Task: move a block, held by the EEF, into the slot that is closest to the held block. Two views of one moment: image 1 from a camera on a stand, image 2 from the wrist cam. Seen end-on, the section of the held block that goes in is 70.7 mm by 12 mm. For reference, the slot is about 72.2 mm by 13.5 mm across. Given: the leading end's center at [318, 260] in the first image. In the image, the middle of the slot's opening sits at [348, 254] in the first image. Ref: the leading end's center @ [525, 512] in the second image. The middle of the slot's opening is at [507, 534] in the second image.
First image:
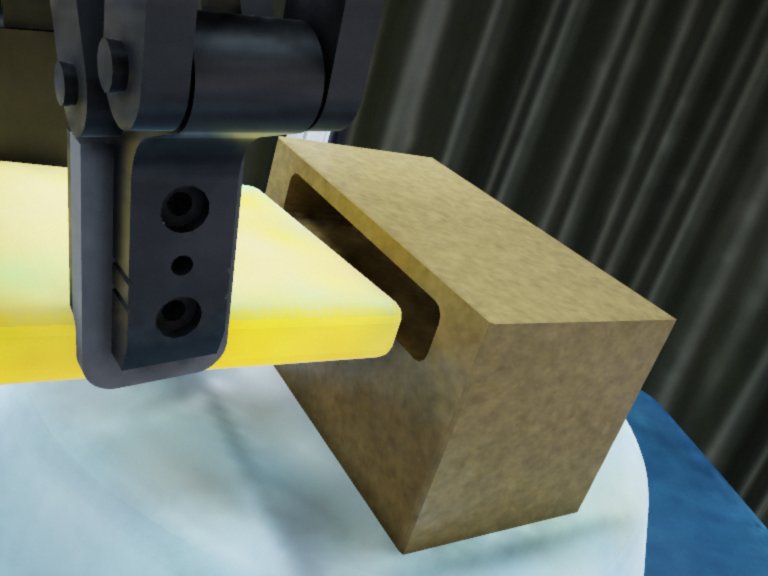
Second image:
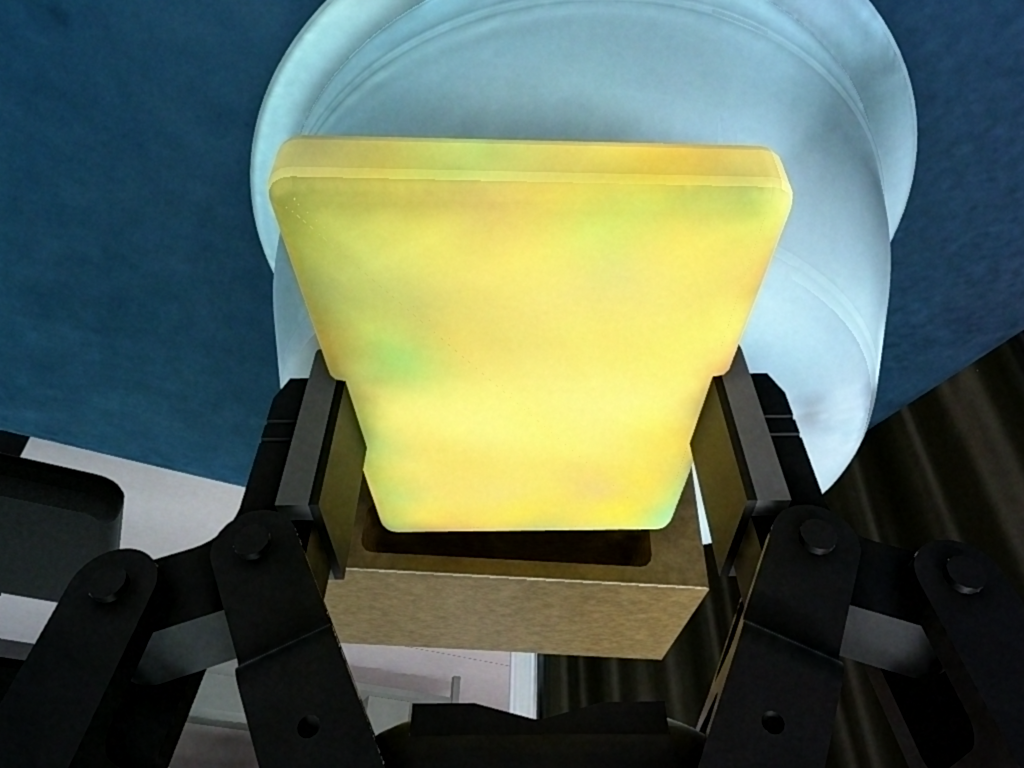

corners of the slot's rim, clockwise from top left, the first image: [292, 169], [444, 308], [422, 367], [281, 216]
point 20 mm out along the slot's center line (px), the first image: [269, 251]
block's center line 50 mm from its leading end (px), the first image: [97, 253]
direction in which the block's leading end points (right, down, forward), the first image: [0.79, 0.01, 0.62]
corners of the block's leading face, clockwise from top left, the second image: [390, 493], [659, 491], [664, 532], [385, 534]
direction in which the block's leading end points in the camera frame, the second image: [0.00, 0.60, 0.80]
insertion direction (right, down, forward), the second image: [-0.06, 0.62, 0.79]
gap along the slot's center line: 4.9 mm
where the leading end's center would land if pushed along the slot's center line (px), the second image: [523, 521]
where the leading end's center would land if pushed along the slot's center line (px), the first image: [336, 261]

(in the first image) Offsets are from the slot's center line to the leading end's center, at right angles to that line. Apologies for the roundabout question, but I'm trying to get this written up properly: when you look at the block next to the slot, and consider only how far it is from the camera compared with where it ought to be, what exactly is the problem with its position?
It's too far from the camera

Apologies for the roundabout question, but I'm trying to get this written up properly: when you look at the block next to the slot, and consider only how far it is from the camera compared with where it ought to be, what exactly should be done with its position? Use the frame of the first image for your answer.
Move it closer to the camera

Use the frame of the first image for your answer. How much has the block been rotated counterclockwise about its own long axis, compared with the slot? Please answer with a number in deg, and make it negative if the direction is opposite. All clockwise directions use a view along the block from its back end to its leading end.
2

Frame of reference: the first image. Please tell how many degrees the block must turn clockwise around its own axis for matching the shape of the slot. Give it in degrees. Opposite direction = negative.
2

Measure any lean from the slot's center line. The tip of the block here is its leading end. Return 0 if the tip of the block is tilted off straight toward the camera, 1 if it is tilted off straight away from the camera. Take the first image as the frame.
1

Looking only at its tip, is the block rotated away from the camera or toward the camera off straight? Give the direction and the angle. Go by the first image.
Away from the camera, 4°

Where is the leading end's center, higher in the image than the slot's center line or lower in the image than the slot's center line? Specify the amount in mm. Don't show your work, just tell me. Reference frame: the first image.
lower, 1.7 mm

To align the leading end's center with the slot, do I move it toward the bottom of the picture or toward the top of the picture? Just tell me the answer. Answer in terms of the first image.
up

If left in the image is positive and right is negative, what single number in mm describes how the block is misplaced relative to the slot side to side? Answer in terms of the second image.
-3.5 mm

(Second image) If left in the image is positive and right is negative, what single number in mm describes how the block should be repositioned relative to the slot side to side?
+3.5 mm

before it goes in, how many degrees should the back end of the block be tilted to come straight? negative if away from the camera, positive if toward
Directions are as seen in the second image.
-2°

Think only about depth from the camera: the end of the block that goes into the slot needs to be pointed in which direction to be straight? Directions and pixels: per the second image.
Toward the camera
